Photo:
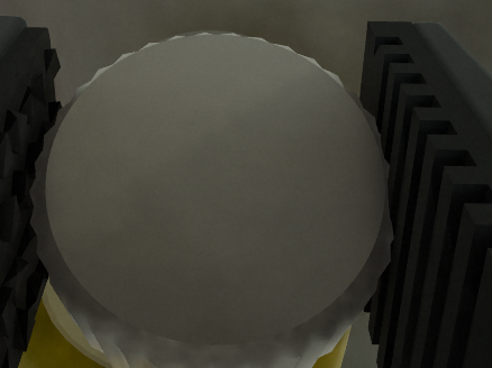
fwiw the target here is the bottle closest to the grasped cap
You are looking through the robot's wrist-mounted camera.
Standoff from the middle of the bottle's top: 2 mm
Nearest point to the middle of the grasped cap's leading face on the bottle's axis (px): (218, 105)
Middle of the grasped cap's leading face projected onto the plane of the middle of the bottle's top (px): (212, 247)
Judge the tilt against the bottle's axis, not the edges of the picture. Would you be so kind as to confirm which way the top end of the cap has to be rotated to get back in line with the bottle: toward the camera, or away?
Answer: Away
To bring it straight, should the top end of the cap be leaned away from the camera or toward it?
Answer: Lean it 3 degrees away from the camera.
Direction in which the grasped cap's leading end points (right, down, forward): [-0.02, 0.51, 0.86]
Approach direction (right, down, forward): [-0.08, 0.56, 0.83]
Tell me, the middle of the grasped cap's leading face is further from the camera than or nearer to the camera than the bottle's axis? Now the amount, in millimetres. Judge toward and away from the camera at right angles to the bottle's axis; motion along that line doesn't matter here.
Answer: Nearer, 15 mm
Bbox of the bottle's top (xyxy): [104, 30, 326, 219]
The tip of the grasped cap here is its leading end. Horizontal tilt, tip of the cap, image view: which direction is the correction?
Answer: Left
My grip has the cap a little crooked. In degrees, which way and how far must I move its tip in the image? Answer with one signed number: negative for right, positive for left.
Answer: 3°
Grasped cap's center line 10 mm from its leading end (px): (215, 197)
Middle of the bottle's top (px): (216, 117)
